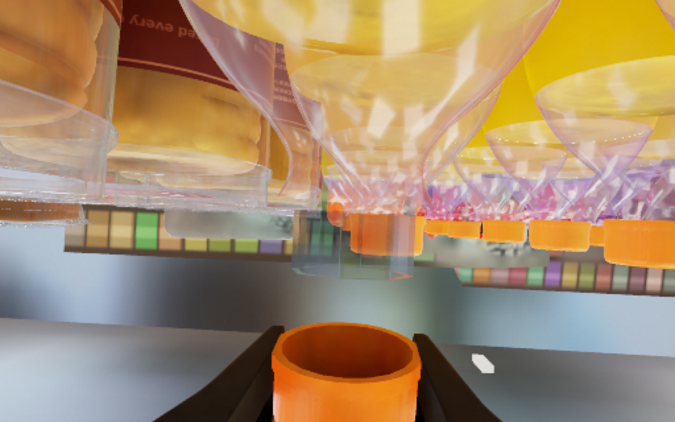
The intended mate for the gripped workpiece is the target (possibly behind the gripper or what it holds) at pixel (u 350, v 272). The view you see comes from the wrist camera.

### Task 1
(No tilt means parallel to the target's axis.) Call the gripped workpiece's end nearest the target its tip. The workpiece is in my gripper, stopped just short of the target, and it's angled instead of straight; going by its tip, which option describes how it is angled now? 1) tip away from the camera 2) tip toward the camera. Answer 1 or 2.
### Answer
2
